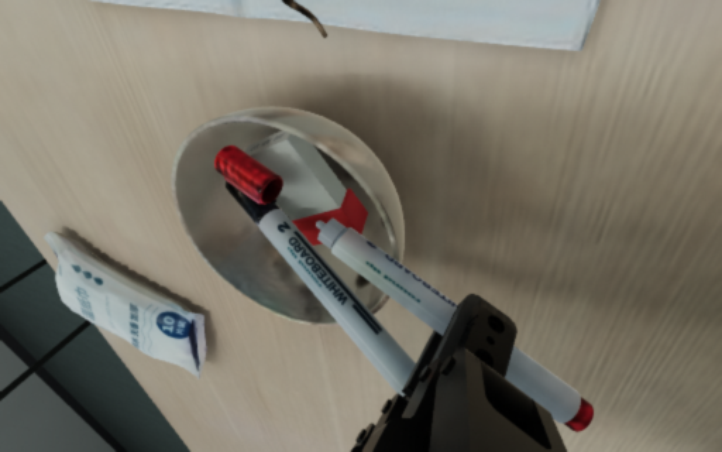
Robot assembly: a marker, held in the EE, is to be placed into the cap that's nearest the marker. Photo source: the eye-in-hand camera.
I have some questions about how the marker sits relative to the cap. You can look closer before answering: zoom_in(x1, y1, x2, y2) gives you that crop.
zoom_in(230, 140, 400, 310)
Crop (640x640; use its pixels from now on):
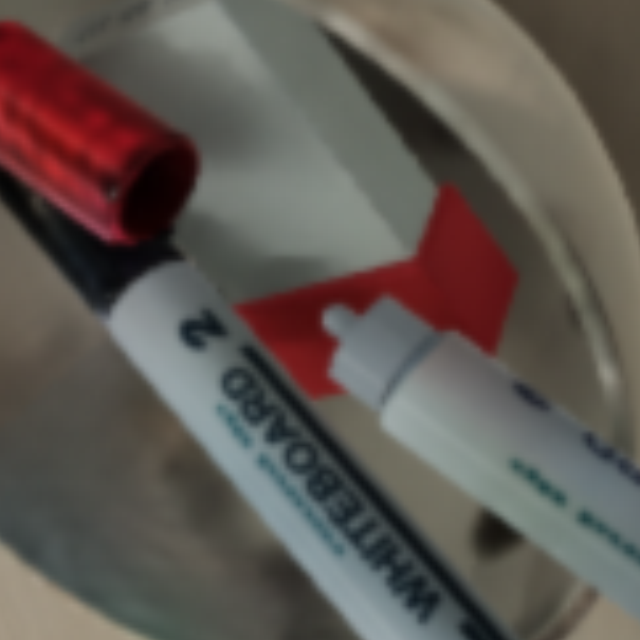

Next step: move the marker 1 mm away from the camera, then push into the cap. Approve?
No. Tilt the marker's rear end 7° toward the camera, pivoting on its leading end. Then make that move, and slide it straight in.

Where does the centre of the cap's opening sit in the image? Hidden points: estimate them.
(159, 192)

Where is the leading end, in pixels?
(326, 311)

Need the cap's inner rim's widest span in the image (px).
106 px

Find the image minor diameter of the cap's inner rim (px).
56 px

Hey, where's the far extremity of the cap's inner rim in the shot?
(182, 207)

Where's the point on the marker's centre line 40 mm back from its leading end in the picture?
(611, 522)

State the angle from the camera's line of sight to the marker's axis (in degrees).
74°

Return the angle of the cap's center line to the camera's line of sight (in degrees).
59°

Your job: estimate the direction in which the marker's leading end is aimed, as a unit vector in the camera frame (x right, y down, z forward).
[-0.80, -0.58, 0.17]

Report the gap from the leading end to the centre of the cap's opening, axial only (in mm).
27 mm

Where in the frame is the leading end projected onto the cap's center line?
(329, 310)

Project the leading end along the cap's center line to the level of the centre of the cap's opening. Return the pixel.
(155, 192)
